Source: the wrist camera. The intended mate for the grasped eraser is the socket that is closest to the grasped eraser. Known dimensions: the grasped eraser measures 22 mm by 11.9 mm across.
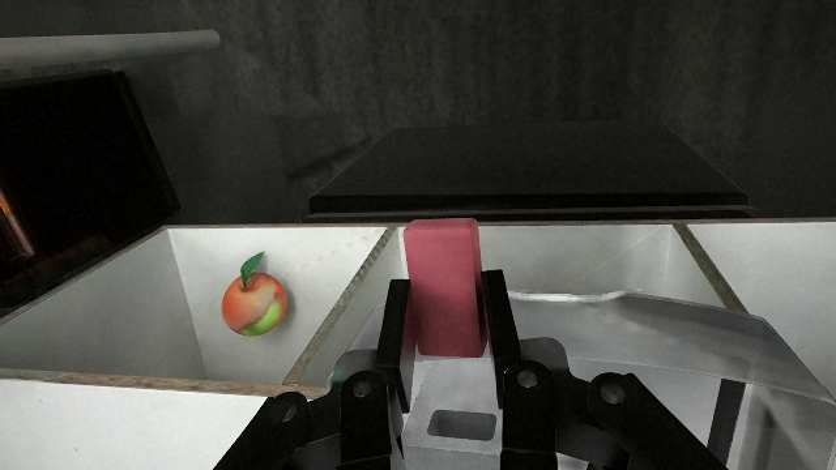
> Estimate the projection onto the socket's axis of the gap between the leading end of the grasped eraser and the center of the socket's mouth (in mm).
36
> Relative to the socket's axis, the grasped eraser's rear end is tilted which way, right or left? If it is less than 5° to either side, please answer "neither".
neither
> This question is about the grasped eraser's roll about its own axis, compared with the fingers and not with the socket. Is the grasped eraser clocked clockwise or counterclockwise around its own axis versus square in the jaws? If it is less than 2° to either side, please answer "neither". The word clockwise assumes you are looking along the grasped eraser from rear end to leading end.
clockwise
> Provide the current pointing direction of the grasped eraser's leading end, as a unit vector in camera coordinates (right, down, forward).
[0.12, 0.95, 0.29]
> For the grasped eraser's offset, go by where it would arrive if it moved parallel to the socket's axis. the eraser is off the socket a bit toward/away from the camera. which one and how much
toward, 7 mm
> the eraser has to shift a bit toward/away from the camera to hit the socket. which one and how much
away, 7 mm
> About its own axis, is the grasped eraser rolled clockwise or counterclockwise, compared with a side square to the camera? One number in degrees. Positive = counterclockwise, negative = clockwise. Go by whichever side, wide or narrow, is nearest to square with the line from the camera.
-16
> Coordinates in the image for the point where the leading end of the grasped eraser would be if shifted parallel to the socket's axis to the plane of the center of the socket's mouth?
[462, 437]
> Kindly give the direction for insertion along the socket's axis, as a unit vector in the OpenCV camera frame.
[0.11, 0.93, 0.36]
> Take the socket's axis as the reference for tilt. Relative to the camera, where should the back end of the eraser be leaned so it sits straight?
Toward the camera
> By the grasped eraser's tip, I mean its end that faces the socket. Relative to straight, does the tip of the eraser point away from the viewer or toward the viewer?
toward
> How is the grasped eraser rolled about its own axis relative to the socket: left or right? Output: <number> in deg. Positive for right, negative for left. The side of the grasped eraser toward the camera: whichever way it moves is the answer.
-1
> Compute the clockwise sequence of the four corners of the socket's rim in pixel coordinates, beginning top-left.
[434, 409], [497, 414], [492, 441], [425, 435]
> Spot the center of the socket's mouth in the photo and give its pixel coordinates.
[462, 424]
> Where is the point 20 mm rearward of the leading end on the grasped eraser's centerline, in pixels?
[447, 294]
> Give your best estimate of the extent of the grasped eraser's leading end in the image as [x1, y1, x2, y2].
[417, 340, 488, 360]
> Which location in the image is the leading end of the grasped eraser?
[453, 349]
